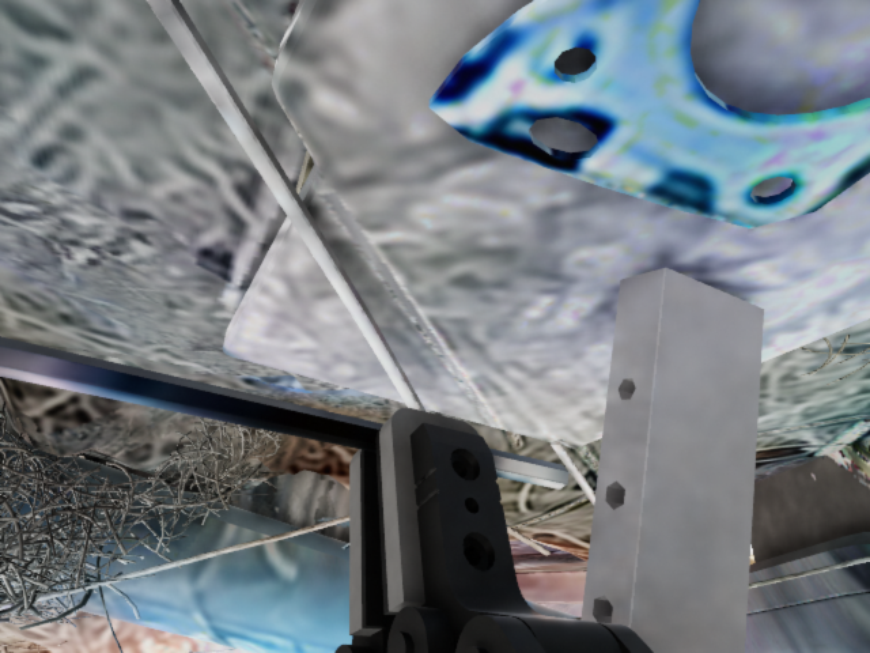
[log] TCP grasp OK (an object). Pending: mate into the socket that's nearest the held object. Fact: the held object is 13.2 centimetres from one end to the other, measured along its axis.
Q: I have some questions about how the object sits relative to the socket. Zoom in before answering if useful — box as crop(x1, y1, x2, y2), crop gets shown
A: crop(490, 420, 670, 600)
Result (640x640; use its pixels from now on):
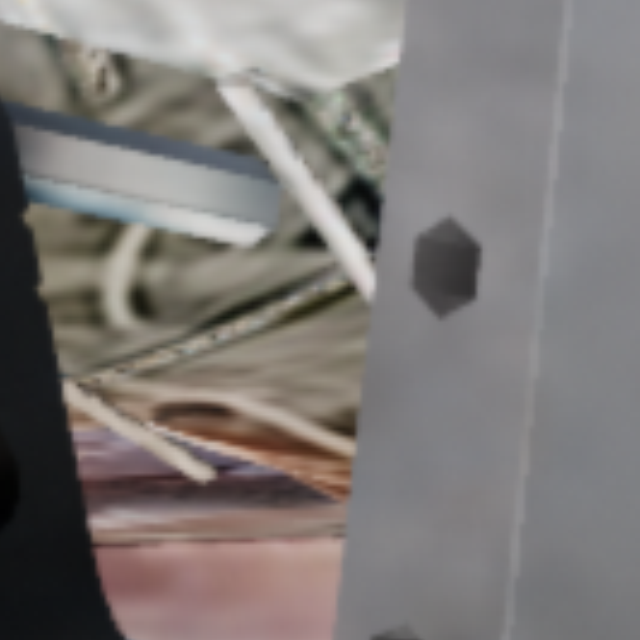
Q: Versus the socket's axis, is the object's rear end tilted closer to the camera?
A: yes
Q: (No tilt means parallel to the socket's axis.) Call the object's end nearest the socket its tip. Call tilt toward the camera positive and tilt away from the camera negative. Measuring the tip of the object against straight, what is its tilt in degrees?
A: -3°
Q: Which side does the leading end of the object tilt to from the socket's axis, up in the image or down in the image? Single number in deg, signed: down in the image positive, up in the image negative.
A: 1
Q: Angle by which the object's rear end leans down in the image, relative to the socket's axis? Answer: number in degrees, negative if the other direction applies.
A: -1
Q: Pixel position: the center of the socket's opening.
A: (445, 267)
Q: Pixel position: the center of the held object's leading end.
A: (253, 202)
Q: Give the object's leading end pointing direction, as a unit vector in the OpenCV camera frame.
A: [0.85, 0.28, 0.45]
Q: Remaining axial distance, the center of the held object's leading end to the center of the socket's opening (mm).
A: 18.0 mm
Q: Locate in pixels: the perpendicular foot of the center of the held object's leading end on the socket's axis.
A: (251, 229)
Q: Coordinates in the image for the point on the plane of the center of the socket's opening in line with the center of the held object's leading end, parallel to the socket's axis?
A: (446, 241)
